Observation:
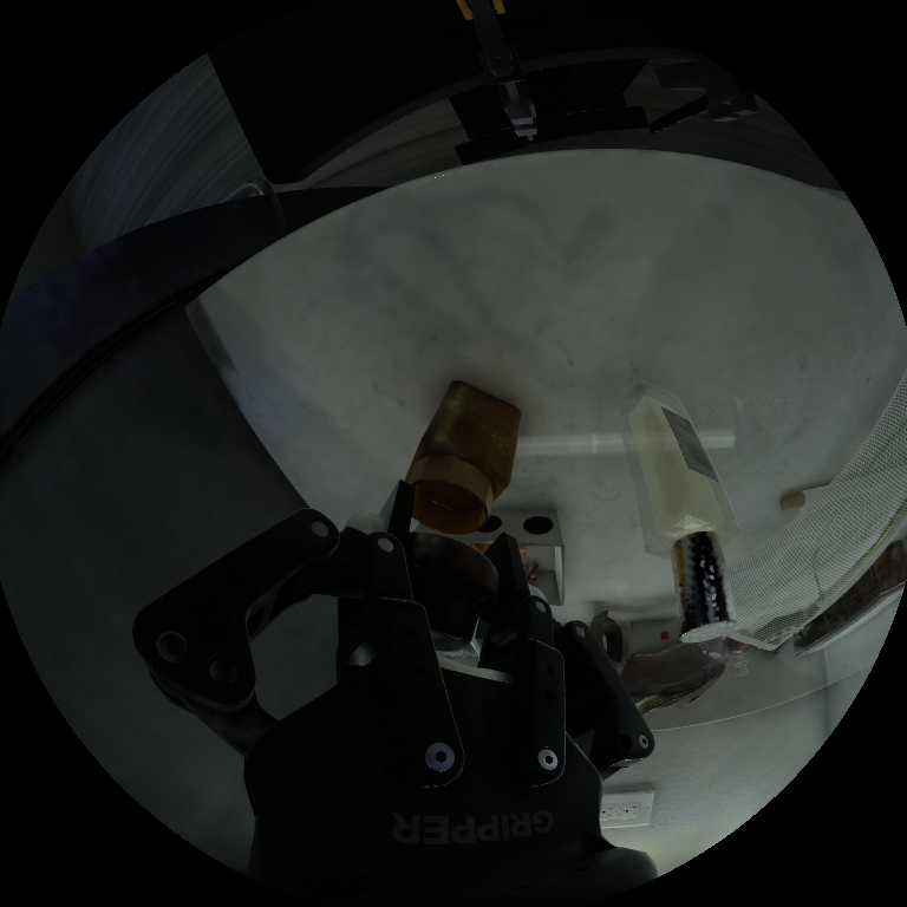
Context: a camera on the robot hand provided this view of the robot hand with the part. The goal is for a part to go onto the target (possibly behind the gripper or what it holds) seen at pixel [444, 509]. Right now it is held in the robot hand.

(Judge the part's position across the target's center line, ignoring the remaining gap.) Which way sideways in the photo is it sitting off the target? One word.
right
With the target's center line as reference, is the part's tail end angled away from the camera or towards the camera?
Towards
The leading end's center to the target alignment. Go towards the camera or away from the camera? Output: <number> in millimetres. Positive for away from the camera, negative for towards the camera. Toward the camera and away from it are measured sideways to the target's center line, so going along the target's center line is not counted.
-2
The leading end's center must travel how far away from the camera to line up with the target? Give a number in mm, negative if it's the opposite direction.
-2
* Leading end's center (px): (441, 564)
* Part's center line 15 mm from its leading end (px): (431, 597)
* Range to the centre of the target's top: 13.9 cm
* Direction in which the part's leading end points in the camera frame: [0.22, -0.61, 0.76]
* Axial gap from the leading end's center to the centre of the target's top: 24 mm
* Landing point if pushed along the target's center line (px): (455, 515)
